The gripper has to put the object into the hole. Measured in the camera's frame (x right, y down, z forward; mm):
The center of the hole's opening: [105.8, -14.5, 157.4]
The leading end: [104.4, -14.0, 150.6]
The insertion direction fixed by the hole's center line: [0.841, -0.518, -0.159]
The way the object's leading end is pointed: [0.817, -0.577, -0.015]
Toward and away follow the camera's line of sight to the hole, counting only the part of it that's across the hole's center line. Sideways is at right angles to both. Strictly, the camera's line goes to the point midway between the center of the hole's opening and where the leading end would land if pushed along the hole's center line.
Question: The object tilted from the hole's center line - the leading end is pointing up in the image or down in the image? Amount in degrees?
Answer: Up, 6°
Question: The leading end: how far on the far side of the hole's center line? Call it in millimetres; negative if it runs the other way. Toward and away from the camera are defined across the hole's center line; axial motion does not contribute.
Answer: -6.7
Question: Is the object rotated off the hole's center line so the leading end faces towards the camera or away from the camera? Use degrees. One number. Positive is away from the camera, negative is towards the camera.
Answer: 7
